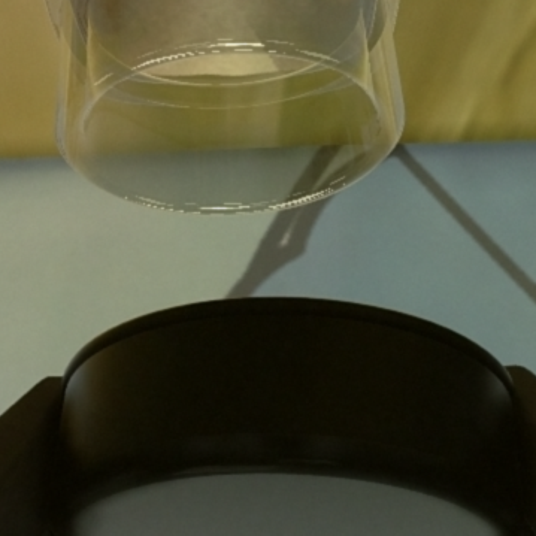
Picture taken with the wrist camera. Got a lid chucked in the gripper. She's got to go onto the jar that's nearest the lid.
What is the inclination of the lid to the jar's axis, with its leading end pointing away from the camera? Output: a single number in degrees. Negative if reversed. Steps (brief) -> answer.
Leading end at (288, 402)
10 mm back along its center line: (285, 508)
If it were straight, that would be at (297, 511)
The difference has a component of 2.6 px closer to the camera
At about 2.33 px/mm, that's 2.6 / 2.33 = 1.1 mm
Its tail end leans asin(1.1 / 10) = 6° that way, so its leading end points farther from the camera
So: 6
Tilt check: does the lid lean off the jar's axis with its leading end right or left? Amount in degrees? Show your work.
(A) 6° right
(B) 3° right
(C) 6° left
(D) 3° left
Leading end at (288, 402)
10 mm back along its center line: (285, 508)
If it were straight, that would be at (297, 511)
The difference has a component of 11.6 px left
At about 10.93 px/mm, that's 11.6 / 10.93 = 1.1 mm
Its tail end leans asin(1.1 / 10) = 6° that way, so its leading end points right
So: A
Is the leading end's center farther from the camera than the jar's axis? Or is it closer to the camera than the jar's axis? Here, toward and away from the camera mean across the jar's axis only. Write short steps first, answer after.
Leading end at (288, 402), jar at (233, 143)
Gap along the axis ≈ 26.8 mm
Pushed straight on, it lands at (268, 160)
Its miss has a component of 19.6 px farther from the camera
Scale that way ≈ 4.48 px/mm
Offset = 19.6 / 4.48 = 4.4 mm
So: farther
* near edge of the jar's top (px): (224, 43)
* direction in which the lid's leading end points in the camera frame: [0.03, -0.76, 0.65]
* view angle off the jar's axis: 60°
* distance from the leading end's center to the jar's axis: 5.7 mm
